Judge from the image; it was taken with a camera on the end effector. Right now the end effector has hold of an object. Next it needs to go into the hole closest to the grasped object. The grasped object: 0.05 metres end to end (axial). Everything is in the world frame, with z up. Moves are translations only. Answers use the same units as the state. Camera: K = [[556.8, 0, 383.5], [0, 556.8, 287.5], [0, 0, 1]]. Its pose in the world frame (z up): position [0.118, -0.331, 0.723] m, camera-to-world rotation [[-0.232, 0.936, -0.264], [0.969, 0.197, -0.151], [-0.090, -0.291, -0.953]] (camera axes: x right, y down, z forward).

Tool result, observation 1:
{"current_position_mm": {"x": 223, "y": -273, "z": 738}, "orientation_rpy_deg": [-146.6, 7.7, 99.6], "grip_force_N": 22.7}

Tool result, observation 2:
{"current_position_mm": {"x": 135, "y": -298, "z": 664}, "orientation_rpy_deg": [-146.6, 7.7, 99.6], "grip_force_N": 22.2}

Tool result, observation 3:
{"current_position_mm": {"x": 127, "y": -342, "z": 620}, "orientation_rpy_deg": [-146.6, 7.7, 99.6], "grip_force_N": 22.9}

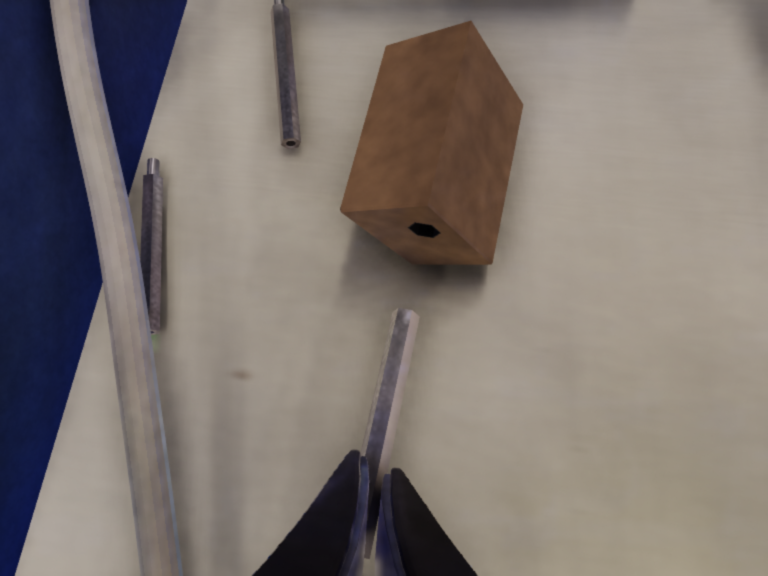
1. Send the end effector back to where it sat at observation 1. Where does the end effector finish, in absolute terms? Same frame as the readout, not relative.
{"x": 223, "y": -273, "z": 738}
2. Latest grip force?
22.9 N
